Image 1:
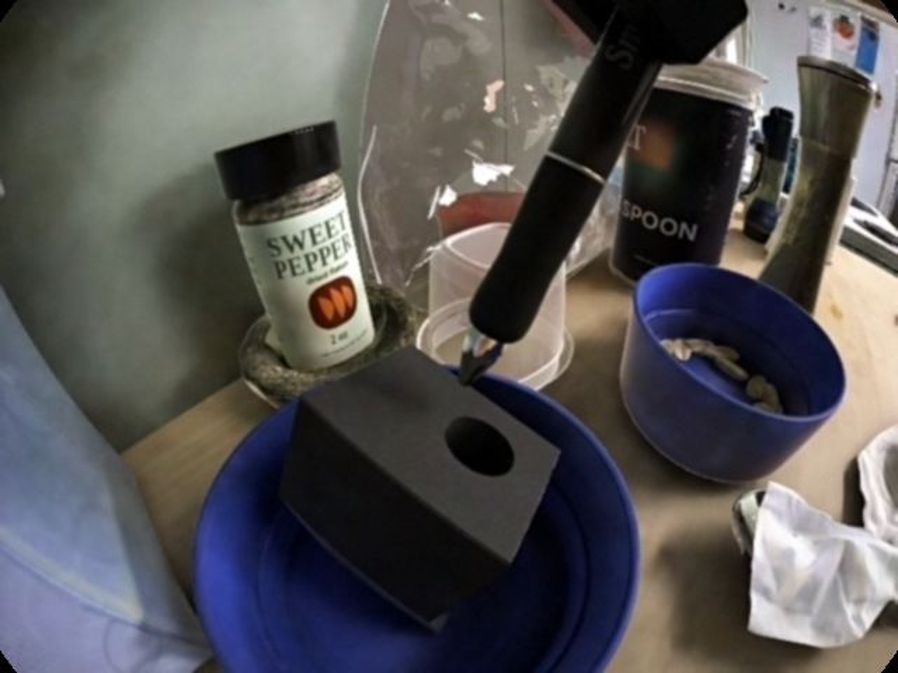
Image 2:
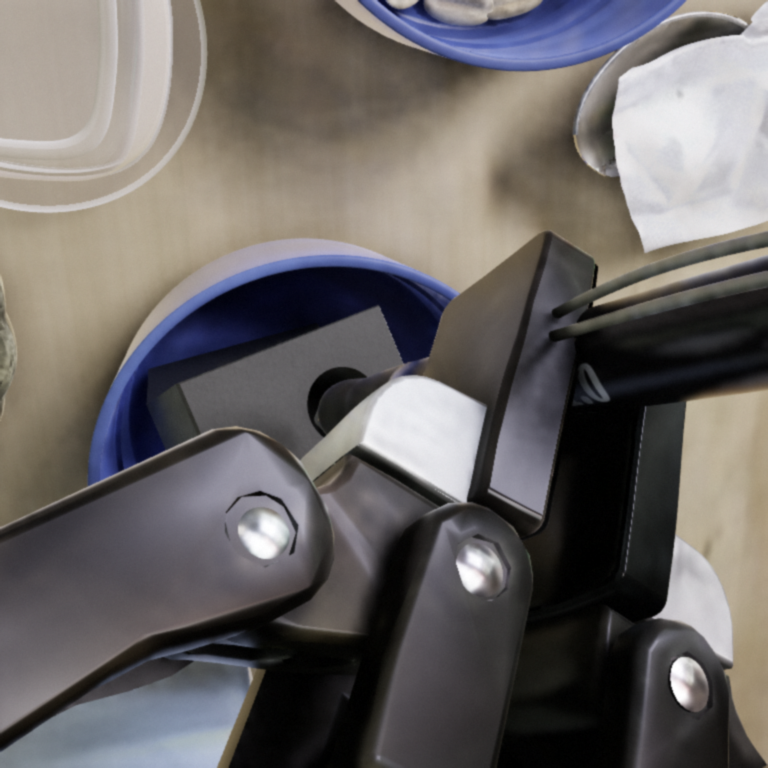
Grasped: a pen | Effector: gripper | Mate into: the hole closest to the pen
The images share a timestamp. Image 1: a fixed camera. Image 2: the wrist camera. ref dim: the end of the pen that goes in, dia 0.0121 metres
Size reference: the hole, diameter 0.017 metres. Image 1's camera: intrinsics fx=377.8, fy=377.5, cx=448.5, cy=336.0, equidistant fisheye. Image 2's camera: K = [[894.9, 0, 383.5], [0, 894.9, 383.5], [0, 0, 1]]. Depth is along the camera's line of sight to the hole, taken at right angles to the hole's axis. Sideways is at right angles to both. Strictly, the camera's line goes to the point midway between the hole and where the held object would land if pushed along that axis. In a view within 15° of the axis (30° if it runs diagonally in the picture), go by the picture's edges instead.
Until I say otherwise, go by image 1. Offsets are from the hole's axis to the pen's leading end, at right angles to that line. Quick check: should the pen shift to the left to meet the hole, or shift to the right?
It should shift to the right.
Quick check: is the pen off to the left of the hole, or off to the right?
It's off to the left.
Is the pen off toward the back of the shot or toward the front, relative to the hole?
Toward the back
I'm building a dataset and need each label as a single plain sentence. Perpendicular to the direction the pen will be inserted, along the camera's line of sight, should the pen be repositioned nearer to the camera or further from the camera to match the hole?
It should be repositioned nearer to the camera.
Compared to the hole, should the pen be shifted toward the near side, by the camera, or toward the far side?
Toward the near side, 0.9 mm.
